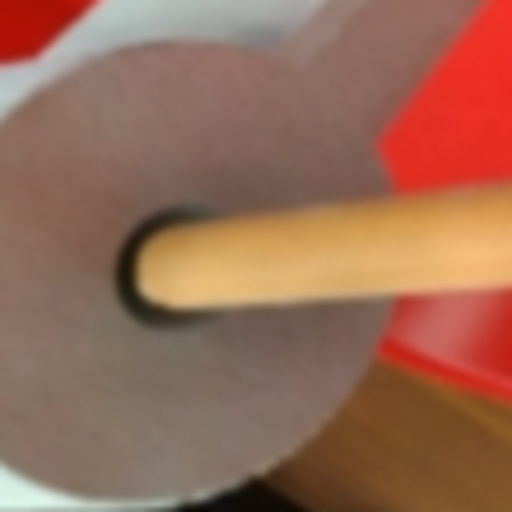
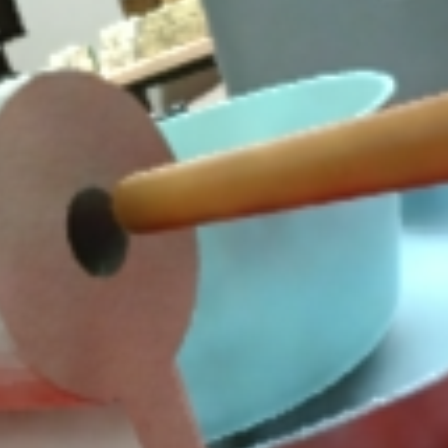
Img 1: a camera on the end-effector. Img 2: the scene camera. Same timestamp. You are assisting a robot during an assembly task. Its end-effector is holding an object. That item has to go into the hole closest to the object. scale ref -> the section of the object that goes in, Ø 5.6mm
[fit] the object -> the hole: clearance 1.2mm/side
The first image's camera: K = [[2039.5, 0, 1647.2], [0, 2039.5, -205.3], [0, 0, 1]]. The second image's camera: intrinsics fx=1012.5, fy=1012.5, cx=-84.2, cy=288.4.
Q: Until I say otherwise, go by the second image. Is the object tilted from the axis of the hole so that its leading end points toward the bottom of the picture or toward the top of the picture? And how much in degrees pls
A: Up, 1 deg

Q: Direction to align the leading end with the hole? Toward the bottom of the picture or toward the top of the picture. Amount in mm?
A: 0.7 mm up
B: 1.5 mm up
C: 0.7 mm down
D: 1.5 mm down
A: D

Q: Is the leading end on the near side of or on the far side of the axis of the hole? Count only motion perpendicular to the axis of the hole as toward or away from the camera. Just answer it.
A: Far side

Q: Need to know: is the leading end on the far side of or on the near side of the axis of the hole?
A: Far side
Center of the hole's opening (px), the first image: [183, 267]
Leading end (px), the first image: [172, 266]
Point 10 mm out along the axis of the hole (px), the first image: [280, 259]
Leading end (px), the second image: [126, 208]
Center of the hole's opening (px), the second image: [98, 232]
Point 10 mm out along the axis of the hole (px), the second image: [196, 211]
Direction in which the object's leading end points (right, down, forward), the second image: [-0.63, 0.11, 0.77]
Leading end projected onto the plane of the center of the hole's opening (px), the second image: [104, 213]
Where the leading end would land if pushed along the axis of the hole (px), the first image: [149, 268]
